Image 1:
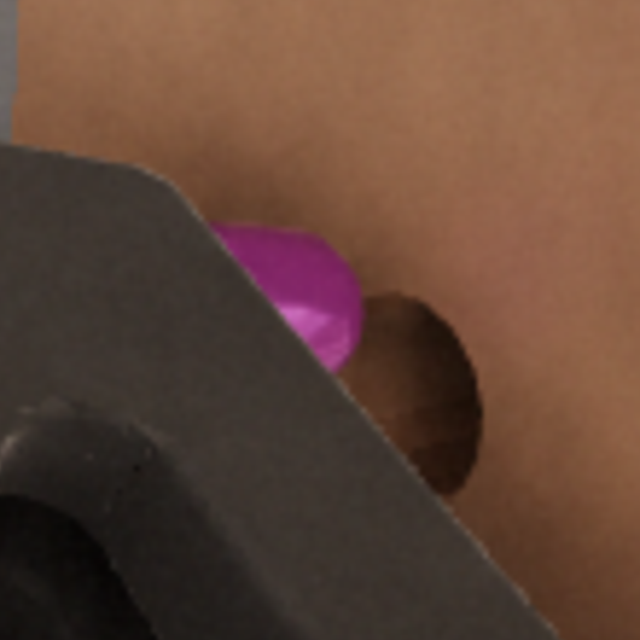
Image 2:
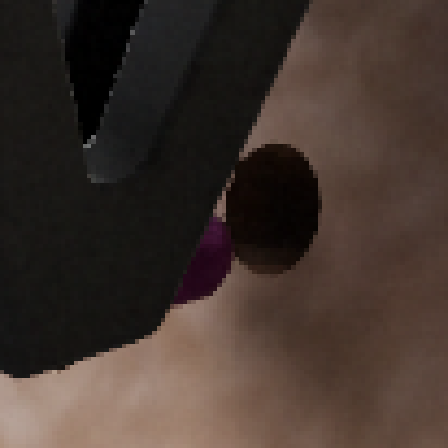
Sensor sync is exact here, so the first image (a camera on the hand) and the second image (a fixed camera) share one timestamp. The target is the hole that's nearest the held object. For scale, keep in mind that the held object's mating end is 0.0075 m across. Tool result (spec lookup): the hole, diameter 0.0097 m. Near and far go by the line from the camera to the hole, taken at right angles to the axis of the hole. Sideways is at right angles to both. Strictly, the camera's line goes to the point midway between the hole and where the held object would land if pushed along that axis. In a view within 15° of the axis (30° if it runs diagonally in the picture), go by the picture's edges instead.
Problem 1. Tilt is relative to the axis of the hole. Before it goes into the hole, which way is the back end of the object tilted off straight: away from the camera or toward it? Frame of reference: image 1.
The back end is tilted 6.8° away from the camera.
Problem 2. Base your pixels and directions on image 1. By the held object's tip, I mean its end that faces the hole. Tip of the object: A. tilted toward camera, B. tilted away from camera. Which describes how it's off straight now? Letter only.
A
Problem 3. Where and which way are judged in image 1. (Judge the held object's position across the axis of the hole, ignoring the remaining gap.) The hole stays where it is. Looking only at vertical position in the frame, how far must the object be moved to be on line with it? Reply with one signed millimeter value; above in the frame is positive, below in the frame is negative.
-4.5 mm
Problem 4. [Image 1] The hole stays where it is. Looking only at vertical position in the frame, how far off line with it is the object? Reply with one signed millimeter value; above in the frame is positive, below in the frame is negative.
+4.5 mm
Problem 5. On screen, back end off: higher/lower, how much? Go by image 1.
Higher, 10.2°
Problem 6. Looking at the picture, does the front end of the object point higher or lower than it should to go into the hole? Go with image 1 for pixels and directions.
lower
